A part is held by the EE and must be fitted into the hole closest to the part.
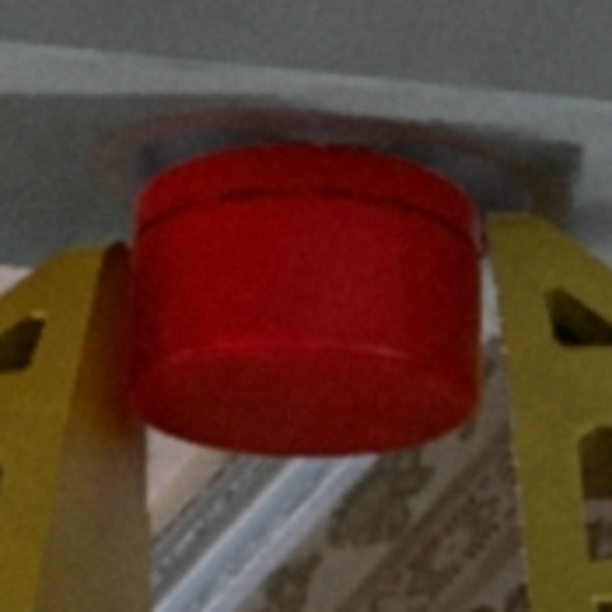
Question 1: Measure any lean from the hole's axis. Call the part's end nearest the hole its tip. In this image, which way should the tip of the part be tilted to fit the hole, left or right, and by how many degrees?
Right, 2.8 degrees

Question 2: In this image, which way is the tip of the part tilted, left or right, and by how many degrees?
Left, 2.8 degrees

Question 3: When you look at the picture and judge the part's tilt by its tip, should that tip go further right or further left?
The tip should go further right.

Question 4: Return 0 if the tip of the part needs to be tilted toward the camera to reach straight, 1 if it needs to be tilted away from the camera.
0

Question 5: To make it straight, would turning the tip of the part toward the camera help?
Yes

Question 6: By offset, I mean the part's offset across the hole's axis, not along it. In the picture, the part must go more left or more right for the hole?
More right

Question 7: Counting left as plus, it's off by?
2 mm
